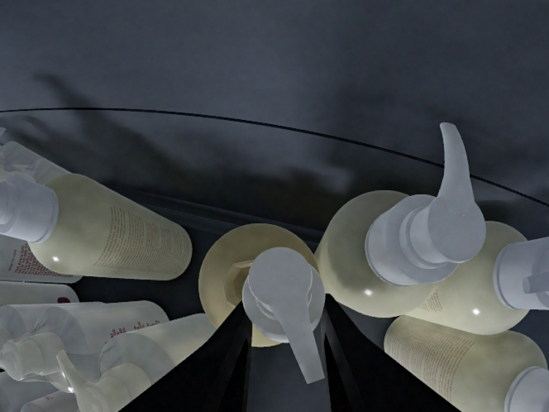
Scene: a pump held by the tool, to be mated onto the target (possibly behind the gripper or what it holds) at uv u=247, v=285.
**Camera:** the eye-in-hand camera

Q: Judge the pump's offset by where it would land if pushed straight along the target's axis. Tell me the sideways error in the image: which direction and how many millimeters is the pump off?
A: Right, 17.9 mm
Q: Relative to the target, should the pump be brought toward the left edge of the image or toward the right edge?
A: It should be brought toward the left edge.
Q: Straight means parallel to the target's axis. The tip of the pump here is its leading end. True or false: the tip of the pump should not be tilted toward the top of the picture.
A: False
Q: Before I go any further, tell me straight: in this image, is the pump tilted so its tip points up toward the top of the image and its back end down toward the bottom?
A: No
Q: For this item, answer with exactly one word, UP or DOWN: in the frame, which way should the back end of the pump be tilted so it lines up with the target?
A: DOWN
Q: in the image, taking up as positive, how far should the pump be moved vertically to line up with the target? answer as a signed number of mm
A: +8.2 mm
